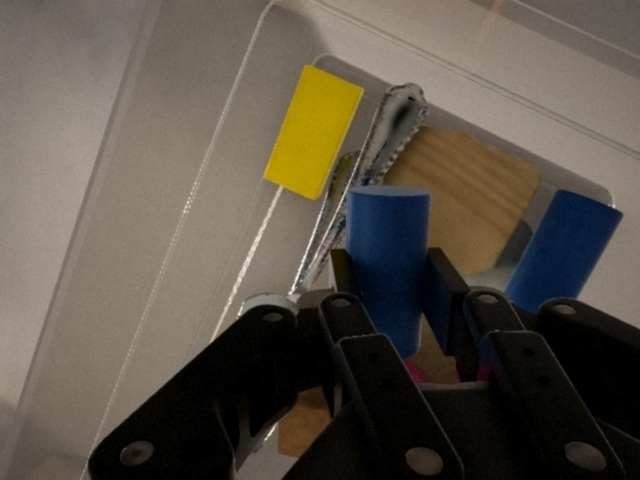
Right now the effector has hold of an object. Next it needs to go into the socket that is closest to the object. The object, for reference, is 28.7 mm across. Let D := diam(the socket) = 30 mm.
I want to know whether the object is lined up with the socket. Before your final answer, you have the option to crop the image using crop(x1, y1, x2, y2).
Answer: crop(220, 150, 510, 440)
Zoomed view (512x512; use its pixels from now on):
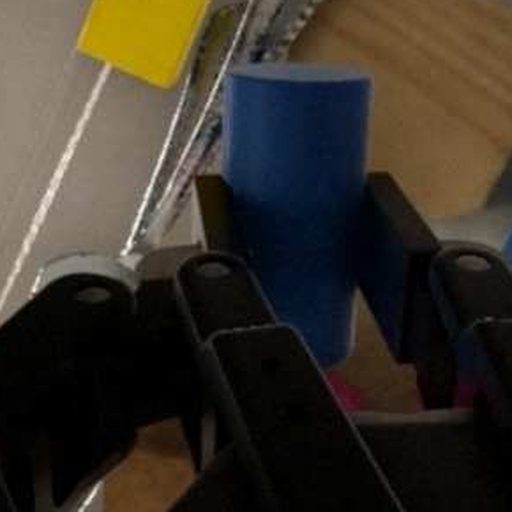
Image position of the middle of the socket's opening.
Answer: (279, 398)
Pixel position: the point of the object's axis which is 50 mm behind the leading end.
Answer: (296, 109)
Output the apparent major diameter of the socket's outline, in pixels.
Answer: 143 px
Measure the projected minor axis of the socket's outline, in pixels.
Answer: 70 px
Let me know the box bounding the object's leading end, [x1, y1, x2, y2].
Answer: [215, 314, 352, 376]
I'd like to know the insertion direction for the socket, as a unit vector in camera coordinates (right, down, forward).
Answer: [-0.03, 0.97, 0.22]
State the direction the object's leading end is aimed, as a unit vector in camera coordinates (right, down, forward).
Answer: [-0.02, 0.97, 0.24]
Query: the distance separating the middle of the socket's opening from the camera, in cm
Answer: 18.5 cm
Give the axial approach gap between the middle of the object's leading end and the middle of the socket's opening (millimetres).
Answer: 11.9 mm
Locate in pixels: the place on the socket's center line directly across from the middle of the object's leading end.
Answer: (282, 346)
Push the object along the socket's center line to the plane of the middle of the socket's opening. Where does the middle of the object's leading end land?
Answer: (280, 394)
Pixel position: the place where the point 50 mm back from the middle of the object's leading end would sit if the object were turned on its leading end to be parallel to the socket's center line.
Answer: (297, 109)
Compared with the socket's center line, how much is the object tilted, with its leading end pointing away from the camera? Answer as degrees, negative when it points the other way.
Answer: 1
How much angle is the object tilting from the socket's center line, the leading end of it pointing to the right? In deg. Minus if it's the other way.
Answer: 0
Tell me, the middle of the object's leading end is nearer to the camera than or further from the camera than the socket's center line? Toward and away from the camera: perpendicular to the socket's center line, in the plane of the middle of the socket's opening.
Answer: Further
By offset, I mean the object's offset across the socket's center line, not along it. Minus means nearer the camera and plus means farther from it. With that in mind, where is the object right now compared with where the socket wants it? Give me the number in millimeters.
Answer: +2.0 mm
